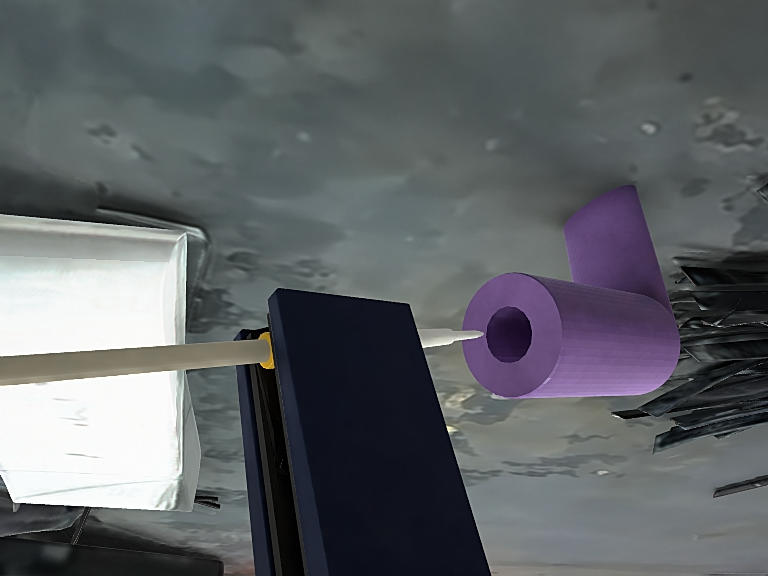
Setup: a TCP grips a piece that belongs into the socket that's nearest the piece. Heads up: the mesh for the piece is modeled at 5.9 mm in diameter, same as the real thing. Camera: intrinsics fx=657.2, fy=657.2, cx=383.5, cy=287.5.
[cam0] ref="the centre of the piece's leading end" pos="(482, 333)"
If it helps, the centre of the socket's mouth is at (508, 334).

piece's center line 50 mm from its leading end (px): (275, 349)
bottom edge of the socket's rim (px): (506, 363)
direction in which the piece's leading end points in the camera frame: [0.78, -0.01, 0.63]
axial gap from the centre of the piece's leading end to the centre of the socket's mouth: 2.4 mm
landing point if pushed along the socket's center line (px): (489, 334)
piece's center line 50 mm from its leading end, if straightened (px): (284, 318)
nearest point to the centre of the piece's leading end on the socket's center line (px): (501, 334)
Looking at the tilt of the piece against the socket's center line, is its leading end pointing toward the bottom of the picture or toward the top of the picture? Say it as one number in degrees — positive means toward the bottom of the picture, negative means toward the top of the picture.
-6
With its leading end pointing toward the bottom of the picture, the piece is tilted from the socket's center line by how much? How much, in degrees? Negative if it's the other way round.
-6
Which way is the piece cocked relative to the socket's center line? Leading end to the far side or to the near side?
near side
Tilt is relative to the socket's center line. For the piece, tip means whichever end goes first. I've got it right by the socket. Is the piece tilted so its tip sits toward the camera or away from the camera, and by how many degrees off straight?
Tip toward the camera, 3°
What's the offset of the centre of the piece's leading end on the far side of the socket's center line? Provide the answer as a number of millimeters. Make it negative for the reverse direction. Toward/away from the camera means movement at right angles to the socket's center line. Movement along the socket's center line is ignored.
4.9
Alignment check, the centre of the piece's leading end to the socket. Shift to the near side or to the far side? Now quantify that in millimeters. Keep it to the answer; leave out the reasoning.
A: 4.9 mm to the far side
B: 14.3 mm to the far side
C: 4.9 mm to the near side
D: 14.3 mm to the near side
C
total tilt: 7 deg
